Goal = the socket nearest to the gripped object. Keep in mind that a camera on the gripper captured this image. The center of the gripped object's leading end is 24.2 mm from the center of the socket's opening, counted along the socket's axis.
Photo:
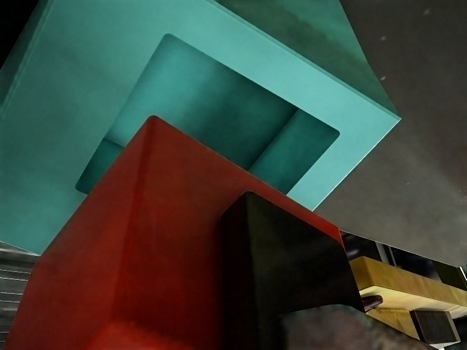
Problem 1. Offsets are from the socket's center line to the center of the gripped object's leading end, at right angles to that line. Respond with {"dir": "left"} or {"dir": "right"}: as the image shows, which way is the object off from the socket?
{"dir": "left"}
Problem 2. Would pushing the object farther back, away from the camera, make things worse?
Yes
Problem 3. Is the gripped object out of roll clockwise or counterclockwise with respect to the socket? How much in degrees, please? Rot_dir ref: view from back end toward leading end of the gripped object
5° clockwise
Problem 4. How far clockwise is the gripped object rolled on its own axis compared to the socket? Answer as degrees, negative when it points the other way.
5
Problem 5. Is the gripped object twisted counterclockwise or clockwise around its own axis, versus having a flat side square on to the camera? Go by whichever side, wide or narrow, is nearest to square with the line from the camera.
clockwise
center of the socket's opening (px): [204, 161]
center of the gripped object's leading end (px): [184, 245]
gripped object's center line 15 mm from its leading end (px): [181, 302]
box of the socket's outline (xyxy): [73, 31, 342, 255]
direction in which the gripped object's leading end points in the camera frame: [-0.04, -0.60, 0.80]
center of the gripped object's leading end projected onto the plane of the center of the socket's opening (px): [186, 175]
